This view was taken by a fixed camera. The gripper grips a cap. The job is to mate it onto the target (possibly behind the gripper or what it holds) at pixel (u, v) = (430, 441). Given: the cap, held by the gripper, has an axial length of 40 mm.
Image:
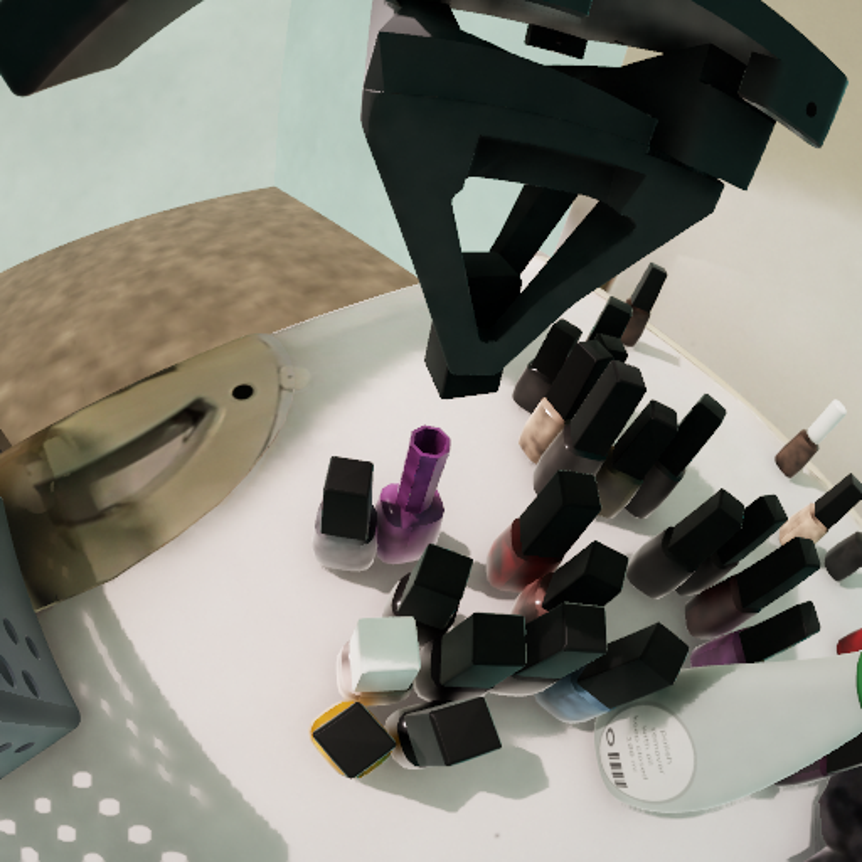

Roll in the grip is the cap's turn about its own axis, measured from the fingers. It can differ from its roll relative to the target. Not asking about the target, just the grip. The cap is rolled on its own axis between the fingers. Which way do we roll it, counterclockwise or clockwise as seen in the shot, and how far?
Clockwise, 10°
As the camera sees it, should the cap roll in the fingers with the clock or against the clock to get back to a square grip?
with the clock
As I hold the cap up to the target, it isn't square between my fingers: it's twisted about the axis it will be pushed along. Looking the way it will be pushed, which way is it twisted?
Counterclockwise
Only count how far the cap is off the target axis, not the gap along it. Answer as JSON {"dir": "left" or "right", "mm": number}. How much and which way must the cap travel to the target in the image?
{"dir": "left", "mm": 2.9}
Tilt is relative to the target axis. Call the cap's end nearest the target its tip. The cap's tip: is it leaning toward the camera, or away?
away
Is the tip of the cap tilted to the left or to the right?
The tip is tilted to the right.
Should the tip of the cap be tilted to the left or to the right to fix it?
The tip should be tilted to the left.
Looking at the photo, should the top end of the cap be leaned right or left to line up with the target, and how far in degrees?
Right, 4°
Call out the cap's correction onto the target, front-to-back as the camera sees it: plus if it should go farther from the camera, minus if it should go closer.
-9.0 mm
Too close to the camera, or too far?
Too far.
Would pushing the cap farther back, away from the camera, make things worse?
Yes
